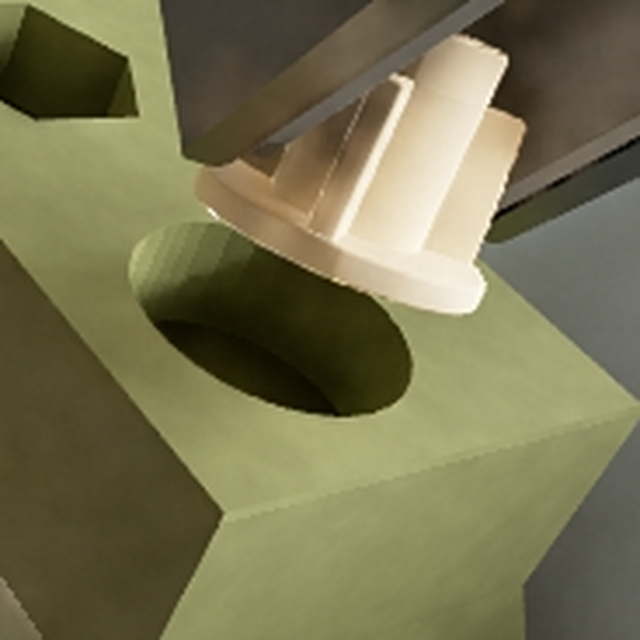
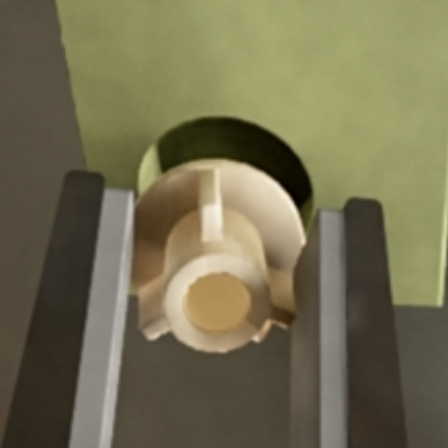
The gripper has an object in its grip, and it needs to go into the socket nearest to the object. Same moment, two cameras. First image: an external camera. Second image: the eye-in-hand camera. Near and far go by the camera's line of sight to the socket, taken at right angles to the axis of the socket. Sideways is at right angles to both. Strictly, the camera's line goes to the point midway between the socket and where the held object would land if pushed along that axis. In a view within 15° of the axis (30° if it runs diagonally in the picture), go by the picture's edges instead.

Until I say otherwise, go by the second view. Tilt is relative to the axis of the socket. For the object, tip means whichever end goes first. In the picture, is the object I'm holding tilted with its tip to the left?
Yes

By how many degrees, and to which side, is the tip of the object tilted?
7.4° to the left

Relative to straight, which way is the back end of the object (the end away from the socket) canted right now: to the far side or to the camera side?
Camera side

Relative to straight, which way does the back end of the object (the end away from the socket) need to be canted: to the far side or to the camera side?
Far side

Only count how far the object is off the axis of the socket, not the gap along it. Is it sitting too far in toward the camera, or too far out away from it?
Too far out away from it

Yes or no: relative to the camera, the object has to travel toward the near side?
Yes

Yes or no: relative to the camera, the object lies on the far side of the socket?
Yes
